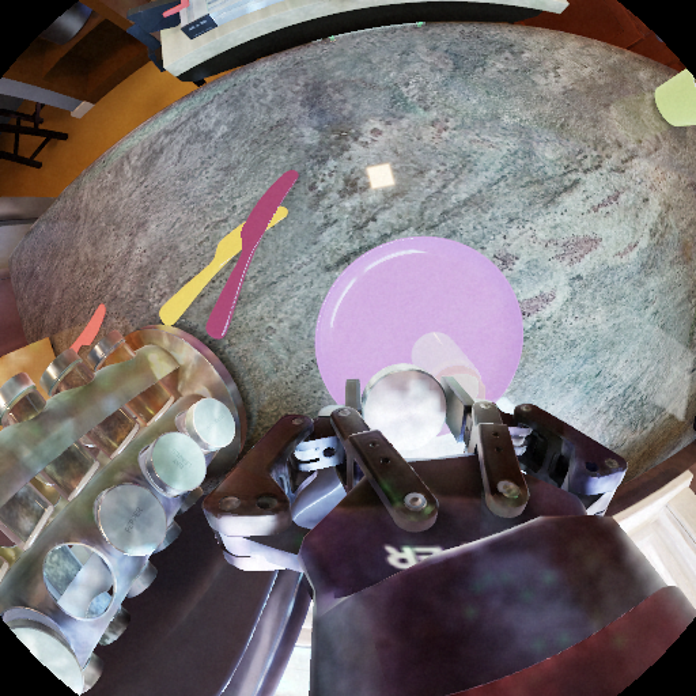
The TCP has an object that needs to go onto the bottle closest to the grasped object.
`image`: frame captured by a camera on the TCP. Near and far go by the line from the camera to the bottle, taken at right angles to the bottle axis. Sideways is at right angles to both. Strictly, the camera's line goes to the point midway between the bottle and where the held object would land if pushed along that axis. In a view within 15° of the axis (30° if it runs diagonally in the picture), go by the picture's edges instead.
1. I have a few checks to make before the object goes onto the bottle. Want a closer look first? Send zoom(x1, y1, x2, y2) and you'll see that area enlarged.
zoom(250, 260, 560, 570)
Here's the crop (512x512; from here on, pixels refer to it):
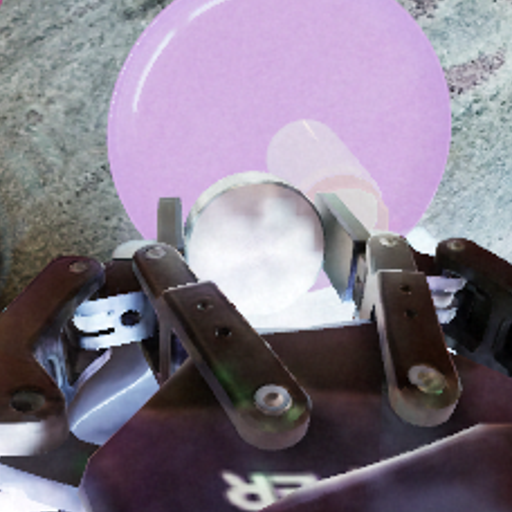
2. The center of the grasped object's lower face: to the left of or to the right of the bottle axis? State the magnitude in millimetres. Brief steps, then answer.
Leading end at [250, 238], bottle at [344, 229]
Gap along the axis ≈ 27.0 mm
Pushed straight on, it lands at [244, 203]
Its miss has a component of 85.0 px to the left
Scale that way ≈ 2.59 px/mm
Offset = 85.0 / 2.59 = 32.8 mm
Final answer: 32.8 mm left
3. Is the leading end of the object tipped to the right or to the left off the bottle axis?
left
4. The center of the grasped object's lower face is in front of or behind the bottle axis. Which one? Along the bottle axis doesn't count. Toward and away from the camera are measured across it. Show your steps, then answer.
Leading end at [250, 238], bottle at [344, 229]
Gap along the axis ≈ 27.0 mm
Pushed straight on, it lands at [244, 203]
Its miss has a component of 61.0 px toward the viewer
Scale that way ≈ 2.27 px/mm
Offset = 61.0 / 2.27 = 26.9 mm
Final answer: in front
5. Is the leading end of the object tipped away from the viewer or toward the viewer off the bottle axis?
away
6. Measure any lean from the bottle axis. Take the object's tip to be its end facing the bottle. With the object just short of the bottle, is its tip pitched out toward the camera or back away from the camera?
Back away from the camera
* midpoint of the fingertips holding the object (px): [246, 219]
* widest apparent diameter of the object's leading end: 135 px
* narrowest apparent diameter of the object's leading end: 125 px
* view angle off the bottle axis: 32 degrees
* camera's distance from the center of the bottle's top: 20.3 cm
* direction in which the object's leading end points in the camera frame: [0.01, -0.13, 0.99]
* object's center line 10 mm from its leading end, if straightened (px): [253, 253]
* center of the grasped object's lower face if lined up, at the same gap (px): [363, 264]
